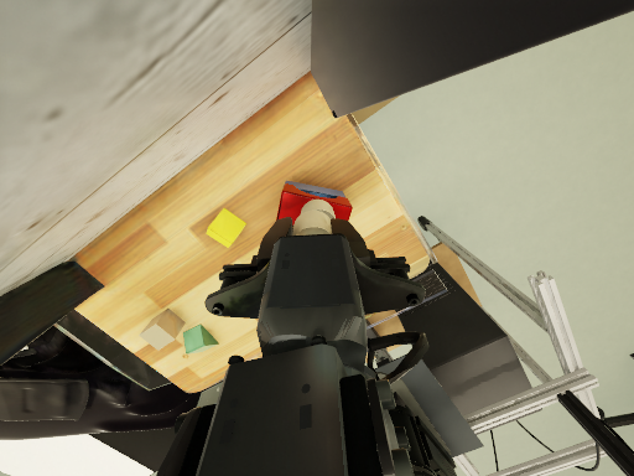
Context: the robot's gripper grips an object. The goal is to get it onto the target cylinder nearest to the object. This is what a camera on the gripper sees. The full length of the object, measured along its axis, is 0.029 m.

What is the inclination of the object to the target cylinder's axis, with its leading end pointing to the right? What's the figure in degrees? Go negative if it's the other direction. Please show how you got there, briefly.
Leading end at [313, 229]
10 mm back along its center line: [313, 235]
If it were straight, that would be at [313, 234]
The difference has a component of 0.2 px to the left
At about 1.49 px/mm, that's 0.2 / 1.49 = 0.1 mm
Its tail end leans asin(0.1 / 10) = 1° that way, so its leading end points to the right
=> 1
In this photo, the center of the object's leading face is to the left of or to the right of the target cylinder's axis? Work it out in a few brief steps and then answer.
Leading end at [313, 229], target cylinder at [318, 228]
Gap along the axis ≈ 6.8 mm
Pushed straight on, it lands at [313, 225]
Its miss has a component of 4.9 px to the left
Scale that way ≈ 1.36 px/mm
Offset = 4.9 / 1.36 = 3.6 mm
=> Left
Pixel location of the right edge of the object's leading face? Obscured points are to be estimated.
[333, 227]
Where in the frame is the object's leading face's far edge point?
[314, 246]
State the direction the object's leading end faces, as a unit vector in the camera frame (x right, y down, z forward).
[-0.02, -0.43, 0.90]
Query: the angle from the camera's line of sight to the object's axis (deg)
24
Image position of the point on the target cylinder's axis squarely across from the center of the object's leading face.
[318, 231]
